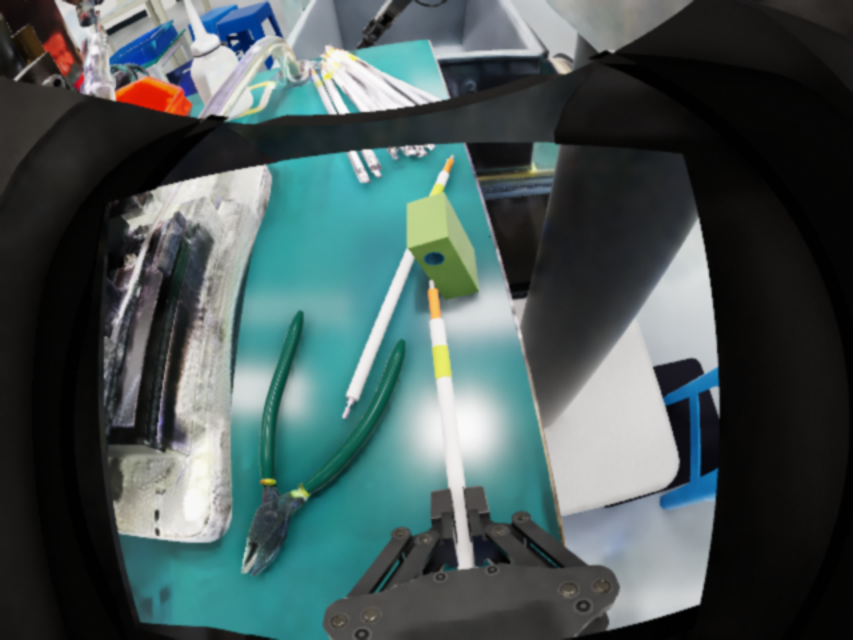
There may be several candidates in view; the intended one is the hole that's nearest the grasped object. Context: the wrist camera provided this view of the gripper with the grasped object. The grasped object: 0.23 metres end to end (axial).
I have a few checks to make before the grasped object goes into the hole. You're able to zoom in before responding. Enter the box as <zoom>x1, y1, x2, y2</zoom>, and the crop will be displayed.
<zoom>380, 230, 520, 370</zoom>
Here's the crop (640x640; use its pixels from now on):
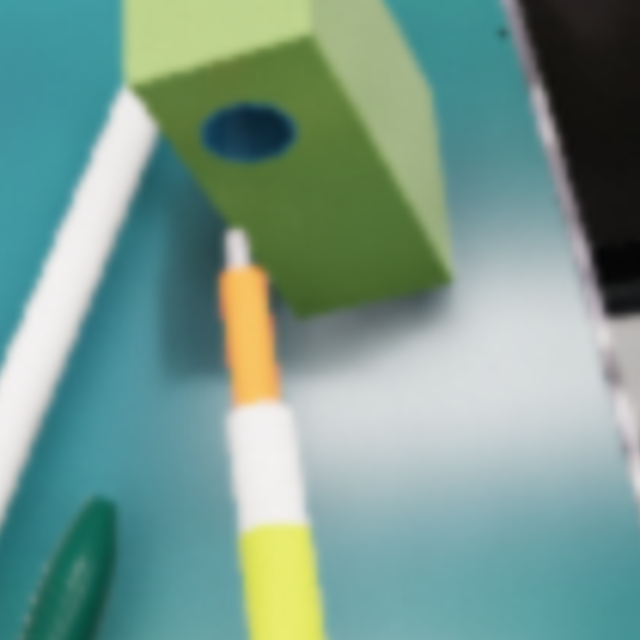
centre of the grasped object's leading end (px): [236, 234]
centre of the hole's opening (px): [248, 133]
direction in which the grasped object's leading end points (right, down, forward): [-0.10, -0.87, 0.48]
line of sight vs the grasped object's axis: 56 degrees
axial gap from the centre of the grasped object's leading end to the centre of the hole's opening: 11.4 mm
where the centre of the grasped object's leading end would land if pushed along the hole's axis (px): [232, 159]
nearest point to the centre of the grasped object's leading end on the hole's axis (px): [252, 209]
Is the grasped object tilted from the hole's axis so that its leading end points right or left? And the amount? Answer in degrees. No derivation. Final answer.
4 degrees left
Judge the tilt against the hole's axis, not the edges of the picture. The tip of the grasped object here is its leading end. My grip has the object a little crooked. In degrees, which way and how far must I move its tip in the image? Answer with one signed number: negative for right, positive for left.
-4°
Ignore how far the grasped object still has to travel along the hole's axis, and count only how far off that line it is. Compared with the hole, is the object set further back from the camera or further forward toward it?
Further back
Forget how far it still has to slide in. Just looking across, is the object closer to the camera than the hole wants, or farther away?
farther away
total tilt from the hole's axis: 4 degrees
